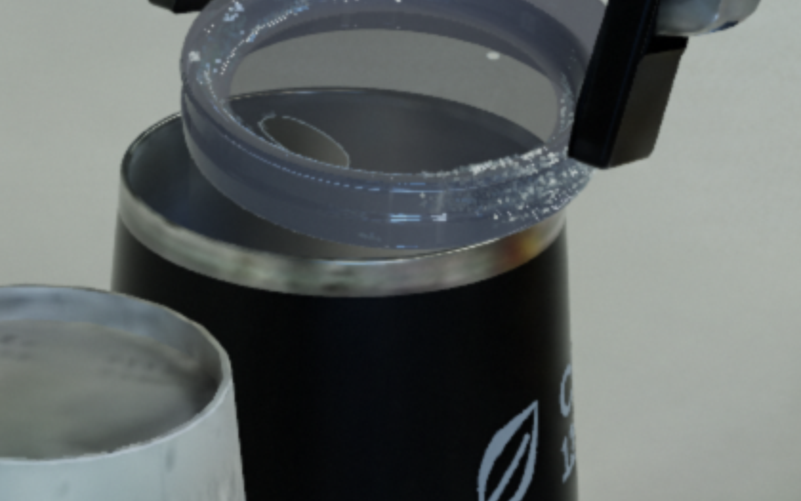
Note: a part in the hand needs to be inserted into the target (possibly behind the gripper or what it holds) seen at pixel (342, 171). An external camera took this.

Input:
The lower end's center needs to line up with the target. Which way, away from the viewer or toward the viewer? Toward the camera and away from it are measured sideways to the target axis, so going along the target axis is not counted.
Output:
away
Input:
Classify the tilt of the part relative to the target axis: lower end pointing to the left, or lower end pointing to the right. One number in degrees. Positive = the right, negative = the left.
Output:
-1
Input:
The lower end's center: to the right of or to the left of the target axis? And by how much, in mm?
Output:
9 mm right
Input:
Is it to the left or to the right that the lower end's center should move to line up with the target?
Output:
left
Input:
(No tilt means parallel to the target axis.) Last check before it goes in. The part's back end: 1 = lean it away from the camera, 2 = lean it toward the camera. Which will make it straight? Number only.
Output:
1
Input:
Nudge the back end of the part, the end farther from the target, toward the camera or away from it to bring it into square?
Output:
Away from it
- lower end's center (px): (394, 136)
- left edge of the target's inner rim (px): (127, 164)
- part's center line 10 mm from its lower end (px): (397, 88)
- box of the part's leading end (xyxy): [183, 27, 599, 254]
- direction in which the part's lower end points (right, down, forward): [-0.04, 0.85, 0.53]
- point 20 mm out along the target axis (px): (345, 66)
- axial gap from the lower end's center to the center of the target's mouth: 9 mm
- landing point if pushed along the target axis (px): (392, 181)
